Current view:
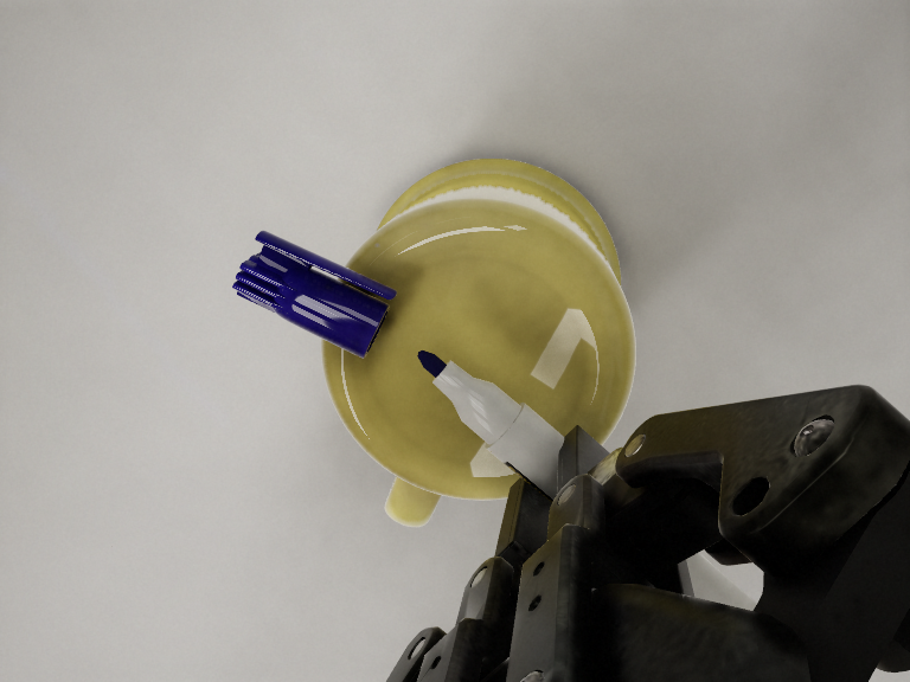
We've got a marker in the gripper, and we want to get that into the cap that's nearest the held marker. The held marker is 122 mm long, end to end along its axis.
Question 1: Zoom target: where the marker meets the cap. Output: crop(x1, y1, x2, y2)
crop(350, 220, 580, 450)
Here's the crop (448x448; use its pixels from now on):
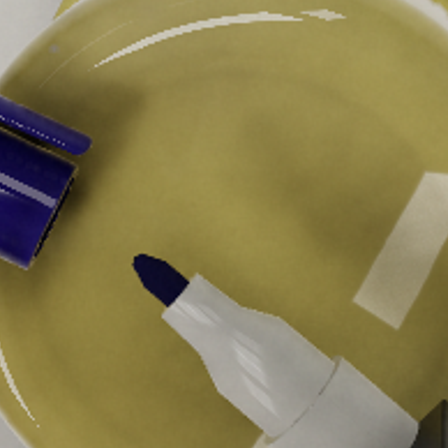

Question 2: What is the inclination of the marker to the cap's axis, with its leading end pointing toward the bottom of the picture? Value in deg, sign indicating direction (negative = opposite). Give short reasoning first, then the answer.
Leading end at (134, 256)
30 mm back along its center line: (311, 407)
If it were straight, that would be at (343, 357)
The difference has a component of 59.2 px toward the bottom of the picture
At about 7.75 px/mm, that's 59.2 / 7.75 = 7.6 mm
Its rear end leans asin(7.6 / 30) = 15° that way, so its leading end points toward the top of the picture
Answer: -15

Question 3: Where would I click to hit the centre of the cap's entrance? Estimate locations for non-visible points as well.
(53, 218)

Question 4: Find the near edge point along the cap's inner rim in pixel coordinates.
(51, 217)

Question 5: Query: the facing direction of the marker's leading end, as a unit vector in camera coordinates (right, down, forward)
[-0.76, -0.65, -0.06]

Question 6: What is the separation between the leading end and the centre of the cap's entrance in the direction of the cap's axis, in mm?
11.8

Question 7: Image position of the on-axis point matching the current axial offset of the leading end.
(133, 256)
